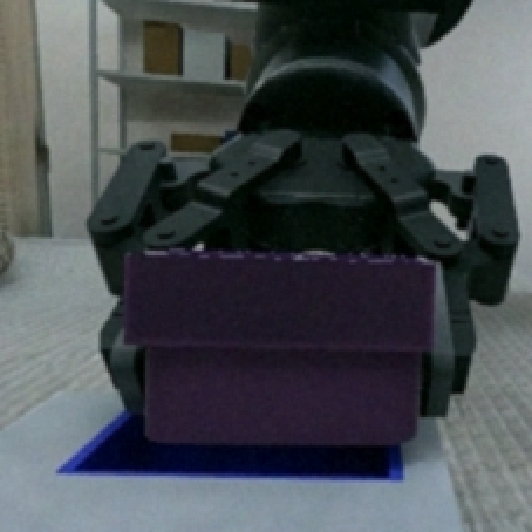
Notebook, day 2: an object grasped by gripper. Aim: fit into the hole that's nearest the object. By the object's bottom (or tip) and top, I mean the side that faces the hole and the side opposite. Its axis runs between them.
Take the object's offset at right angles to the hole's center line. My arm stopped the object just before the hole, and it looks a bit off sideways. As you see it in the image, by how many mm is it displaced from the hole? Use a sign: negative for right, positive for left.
-8 mm
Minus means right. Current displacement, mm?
-8 mm
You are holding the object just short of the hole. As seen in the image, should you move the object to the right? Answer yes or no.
No
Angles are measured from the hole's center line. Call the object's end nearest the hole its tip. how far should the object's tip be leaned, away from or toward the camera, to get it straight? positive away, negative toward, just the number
+5.6°
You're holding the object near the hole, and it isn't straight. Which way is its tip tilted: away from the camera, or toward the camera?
toward
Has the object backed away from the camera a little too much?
No
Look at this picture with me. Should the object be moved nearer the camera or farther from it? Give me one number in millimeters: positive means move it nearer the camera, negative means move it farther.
-2 mm
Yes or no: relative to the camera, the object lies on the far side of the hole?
No
